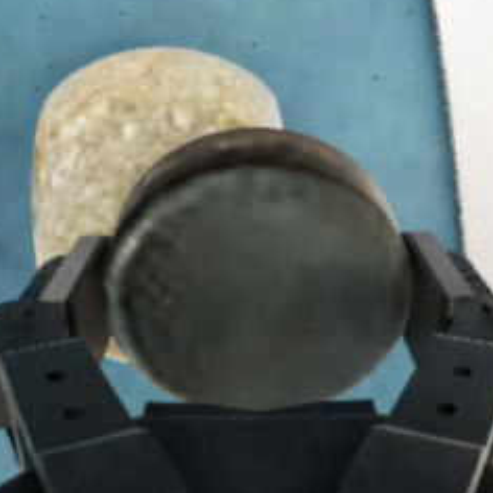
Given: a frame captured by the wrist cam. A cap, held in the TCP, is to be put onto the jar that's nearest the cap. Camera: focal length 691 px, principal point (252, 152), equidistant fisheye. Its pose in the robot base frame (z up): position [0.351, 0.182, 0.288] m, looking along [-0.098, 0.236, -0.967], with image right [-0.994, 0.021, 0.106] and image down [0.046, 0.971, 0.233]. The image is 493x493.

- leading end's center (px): (256, 259)
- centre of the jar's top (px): (159, 271)
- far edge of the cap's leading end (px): (266, 367)
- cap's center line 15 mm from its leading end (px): (256, 297)
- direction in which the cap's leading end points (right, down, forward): [0.00, -0.40, 0.92]
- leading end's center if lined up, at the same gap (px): (158, 288)
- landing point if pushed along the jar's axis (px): (251, 244)
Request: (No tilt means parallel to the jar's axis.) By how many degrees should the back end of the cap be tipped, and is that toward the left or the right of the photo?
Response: 7°, toward the right.
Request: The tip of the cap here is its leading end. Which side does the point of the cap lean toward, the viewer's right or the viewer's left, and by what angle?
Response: The viewer's right, 7°
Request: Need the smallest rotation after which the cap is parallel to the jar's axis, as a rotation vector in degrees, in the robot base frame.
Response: [10, -6, 0]
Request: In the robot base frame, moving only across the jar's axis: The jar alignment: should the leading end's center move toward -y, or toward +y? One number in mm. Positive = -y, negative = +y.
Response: -5.8
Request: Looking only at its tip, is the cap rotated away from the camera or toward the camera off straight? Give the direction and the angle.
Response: Toward the camera, 9°
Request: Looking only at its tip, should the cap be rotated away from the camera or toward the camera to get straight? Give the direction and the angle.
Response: Away from the camera, 9°
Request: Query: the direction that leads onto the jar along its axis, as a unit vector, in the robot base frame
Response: [0.00, 0.00, -1.00]
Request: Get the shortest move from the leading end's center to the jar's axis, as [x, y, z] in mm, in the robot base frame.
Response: [22.7, 5.8, 0.0]
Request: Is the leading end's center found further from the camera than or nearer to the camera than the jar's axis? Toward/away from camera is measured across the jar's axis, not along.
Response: nearer
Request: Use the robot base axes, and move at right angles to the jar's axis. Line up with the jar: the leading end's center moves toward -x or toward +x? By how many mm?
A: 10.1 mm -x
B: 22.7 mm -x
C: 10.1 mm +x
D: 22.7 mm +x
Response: D
